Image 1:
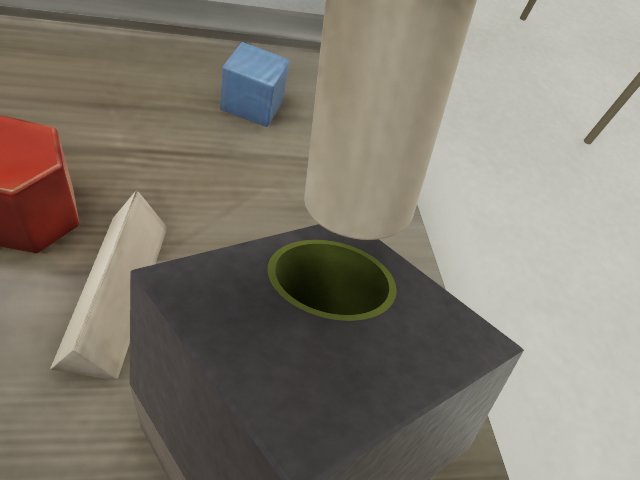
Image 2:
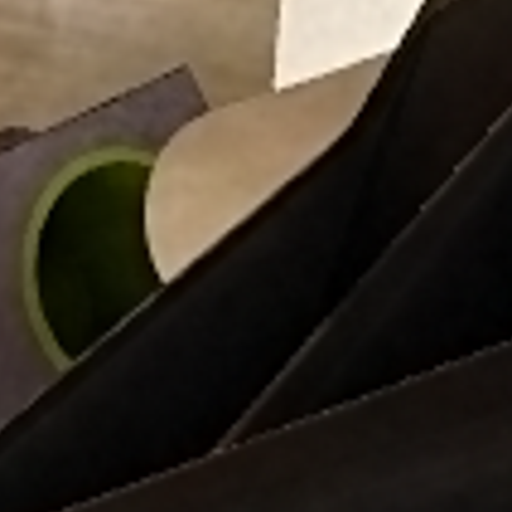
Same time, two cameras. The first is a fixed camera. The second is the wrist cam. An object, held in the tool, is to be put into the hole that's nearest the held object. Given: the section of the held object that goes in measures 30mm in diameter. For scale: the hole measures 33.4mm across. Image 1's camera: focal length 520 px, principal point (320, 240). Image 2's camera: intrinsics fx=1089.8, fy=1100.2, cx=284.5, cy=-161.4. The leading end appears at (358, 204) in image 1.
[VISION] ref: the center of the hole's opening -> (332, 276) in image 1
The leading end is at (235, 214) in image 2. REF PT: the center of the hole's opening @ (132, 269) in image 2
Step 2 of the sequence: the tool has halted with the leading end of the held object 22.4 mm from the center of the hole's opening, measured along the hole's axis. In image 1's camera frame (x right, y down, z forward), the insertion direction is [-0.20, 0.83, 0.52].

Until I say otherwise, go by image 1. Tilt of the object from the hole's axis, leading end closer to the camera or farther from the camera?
Farther
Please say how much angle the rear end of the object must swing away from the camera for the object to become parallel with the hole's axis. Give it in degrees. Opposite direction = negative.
10.9
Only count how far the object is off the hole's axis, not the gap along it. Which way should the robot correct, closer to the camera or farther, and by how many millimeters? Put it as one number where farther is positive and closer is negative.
-3.7 mm
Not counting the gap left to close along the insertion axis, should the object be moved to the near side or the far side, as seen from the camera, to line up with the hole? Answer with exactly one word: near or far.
near
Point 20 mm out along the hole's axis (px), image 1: (348, 216)
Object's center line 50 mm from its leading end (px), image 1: (396, 13)
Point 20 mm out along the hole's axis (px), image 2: (210, 237)
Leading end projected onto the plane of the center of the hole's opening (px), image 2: (148, 251)
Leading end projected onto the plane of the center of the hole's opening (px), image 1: (340, 270)
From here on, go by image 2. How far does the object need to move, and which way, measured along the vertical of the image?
1.6 mm toward the bottom
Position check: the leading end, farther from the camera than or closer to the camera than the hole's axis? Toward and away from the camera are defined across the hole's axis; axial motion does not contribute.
Farther
